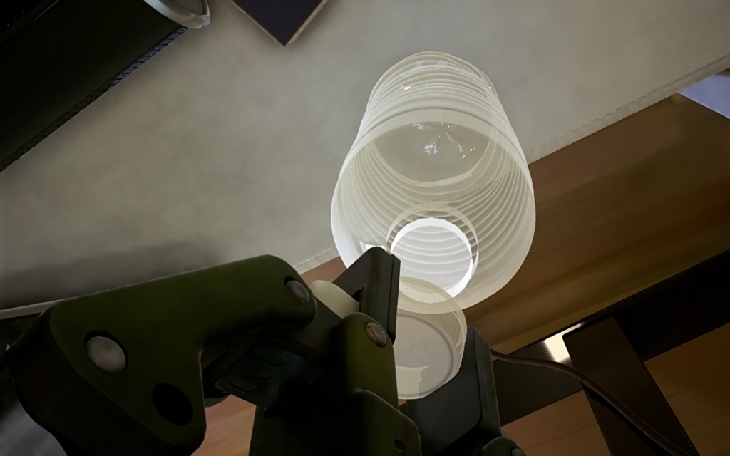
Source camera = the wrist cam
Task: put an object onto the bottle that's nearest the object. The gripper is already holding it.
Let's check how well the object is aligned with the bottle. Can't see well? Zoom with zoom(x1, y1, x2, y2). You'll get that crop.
zoom(280, 140, 560, 420)
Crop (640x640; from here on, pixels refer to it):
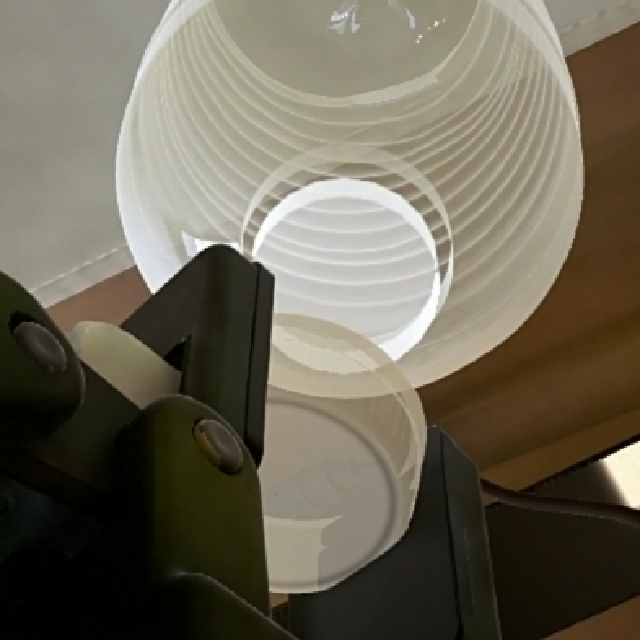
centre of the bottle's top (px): (343, 286)
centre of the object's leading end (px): (290, 424)
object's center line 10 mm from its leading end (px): (277, 486)
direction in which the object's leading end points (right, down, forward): [0.17, -0.51, 0.85]
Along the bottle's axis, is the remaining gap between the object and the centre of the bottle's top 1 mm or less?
no
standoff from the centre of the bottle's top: 0.0250 m
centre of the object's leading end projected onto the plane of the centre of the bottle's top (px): (298, 330)
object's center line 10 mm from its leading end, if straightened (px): (286, 468)
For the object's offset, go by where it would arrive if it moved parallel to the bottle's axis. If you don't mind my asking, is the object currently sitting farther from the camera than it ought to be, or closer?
farther
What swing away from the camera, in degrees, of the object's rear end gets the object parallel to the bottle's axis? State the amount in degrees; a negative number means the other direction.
-12
